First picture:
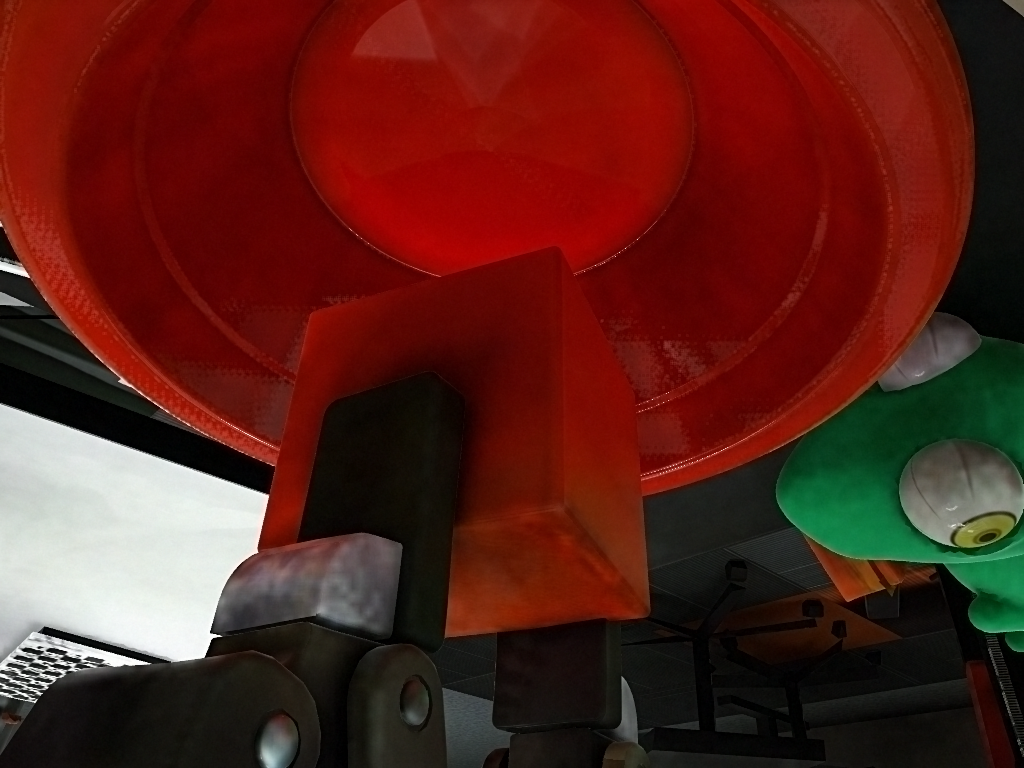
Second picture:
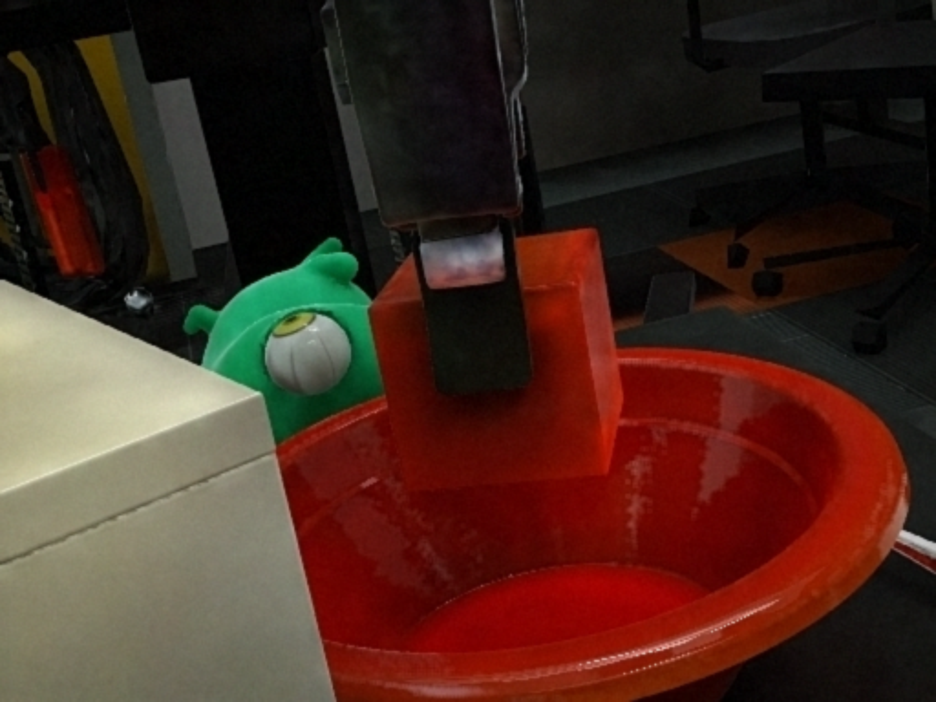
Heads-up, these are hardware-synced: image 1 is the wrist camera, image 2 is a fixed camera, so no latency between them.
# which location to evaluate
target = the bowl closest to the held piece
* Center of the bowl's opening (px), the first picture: (479, 313)
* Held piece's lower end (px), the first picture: (482, 353)
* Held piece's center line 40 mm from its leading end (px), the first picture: (469, 552)
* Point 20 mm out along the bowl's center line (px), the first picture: (471, 398)
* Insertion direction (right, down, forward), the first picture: [0.04, -0.82, 0.57]
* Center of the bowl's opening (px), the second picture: (525, 480)
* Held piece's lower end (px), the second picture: (519, 445)
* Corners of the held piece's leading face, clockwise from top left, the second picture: (444, 418), (624, 400), (608, 478), (405, 495)
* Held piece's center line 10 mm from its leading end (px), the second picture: (512, 408)
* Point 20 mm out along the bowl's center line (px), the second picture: (512, 405)
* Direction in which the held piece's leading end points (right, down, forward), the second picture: [0.18, 0.93, 0.31]
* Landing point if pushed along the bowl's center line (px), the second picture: (525, 476)
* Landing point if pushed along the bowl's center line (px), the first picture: (485, 319)
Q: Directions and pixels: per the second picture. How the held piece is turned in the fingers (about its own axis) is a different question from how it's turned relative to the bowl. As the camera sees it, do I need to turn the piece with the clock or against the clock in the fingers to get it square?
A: against
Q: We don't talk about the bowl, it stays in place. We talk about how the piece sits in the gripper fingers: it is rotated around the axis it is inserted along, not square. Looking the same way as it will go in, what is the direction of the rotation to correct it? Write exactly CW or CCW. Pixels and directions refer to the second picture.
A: CCW
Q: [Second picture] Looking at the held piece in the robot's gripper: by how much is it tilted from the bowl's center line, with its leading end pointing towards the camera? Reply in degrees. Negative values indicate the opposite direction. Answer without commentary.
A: 1
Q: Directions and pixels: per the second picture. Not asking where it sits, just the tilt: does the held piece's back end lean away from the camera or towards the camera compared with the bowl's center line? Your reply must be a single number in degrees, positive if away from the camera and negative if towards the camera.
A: 1
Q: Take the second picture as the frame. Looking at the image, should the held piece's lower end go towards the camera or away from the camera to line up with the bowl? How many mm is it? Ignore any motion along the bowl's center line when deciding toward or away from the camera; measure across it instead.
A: Towards, 2.1 mm
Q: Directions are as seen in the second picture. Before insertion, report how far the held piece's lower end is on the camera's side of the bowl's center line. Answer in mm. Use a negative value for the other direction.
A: -2.1
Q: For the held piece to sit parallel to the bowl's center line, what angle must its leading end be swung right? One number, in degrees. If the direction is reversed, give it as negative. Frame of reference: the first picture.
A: 1
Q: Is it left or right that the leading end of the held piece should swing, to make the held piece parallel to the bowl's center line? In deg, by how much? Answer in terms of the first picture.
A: Right, 1°
